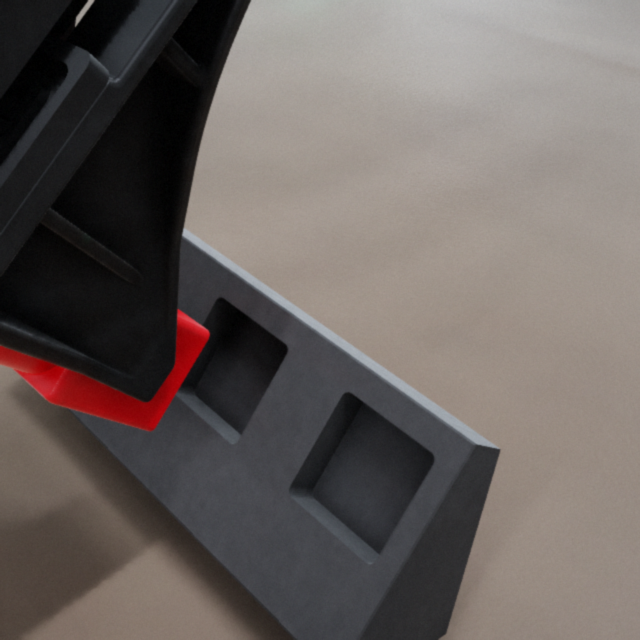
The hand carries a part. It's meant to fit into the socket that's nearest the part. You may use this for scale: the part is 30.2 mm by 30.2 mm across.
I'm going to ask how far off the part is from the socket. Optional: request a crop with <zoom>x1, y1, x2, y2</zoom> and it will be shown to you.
<zoom>40, 220, 360, 540</zoom>
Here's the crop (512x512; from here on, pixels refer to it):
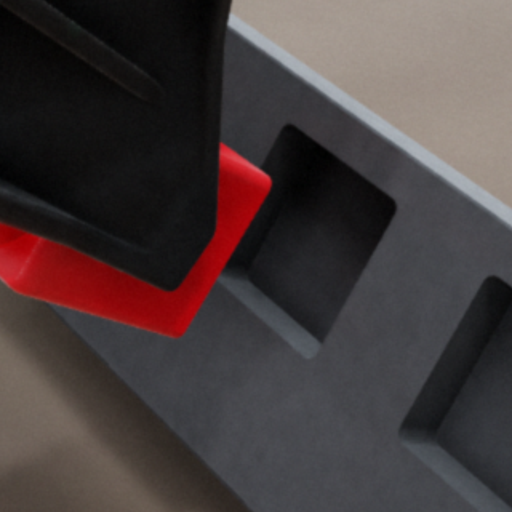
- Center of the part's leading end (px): (172, 219)
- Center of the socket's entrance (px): (298, 238)
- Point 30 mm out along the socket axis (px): (182, 210)
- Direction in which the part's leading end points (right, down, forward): [0.51, 0.28, 0.81]
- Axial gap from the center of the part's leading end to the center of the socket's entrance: 31 mm
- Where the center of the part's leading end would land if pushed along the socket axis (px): (294, 247)
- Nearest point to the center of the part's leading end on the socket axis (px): (177, 209)
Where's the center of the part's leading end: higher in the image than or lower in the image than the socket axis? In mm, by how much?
2 mm lower
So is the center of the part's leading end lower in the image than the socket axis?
Yes
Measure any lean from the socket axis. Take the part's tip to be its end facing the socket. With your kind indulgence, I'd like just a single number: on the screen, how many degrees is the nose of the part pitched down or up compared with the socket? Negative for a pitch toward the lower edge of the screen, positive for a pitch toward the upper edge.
-6°
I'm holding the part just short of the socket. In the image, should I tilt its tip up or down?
Up
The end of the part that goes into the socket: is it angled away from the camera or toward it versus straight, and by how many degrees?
Away from the camera, 2°
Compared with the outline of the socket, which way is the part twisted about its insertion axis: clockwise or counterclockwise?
It's twisted counterclockwise.
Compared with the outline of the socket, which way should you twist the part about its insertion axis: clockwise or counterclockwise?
Twist it clockwise.
